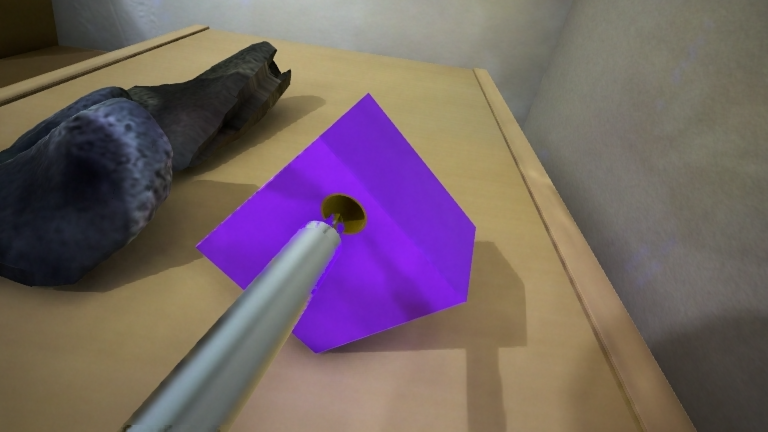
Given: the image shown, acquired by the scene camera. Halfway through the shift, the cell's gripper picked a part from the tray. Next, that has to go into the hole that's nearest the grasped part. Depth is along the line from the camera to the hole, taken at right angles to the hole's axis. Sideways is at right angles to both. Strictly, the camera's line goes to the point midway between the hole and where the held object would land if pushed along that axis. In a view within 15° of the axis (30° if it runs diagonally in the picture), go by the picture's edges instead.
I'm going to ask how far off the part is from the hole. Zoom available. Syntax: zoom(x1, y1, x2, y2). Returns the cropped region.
zoom(220, 160, 420, 360)
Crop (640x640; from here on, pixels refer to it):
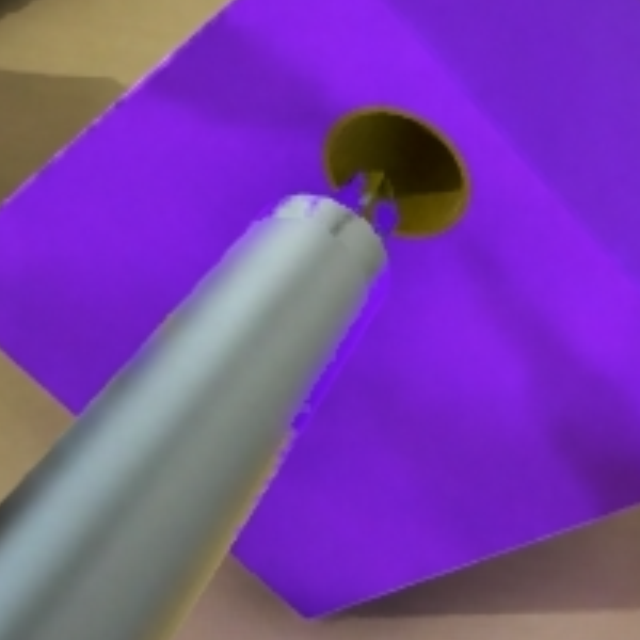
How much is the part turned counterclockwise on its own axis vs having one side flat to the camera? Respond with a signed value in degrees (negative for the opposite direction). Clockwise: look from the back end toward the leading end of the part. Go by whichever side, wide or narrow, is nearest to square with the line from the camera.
-14
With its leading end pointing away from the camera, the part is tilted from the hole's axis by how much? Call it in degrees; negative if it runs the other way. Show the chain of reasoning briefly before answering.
Leading end at (381,177)
30 mm back along its center line: (170,452)
If it were straight, that would be at (159,504)
The difference has a component of 45.1 px towards the camera
At about 11.2 px/mm, that's 45.1 / 11.2 = 4.0 mm
Its back end leans asin(4.0 / 30) = 8° that way, so its leading end points away from the camera
Final answer: 8
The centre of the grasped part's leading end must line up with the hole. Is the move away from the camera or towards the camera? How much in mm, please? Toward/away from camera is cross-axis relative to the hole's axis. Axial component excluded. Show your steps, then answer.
Leading end at (381,177), hole at (395,174)
Gap along the axis ≈ 4.6 mm
Pushed straight in, it lands at (405,143)
Its miss has a component of 31.1 px towards the camera
Scale that way ≈ 10.17 px/mm
Offset = 31.1 / 10.17 = 3.1 mm
Final answer: away, 3.1 mm
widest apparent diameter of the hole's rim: 142 px
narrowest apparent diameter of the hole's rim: 107 px
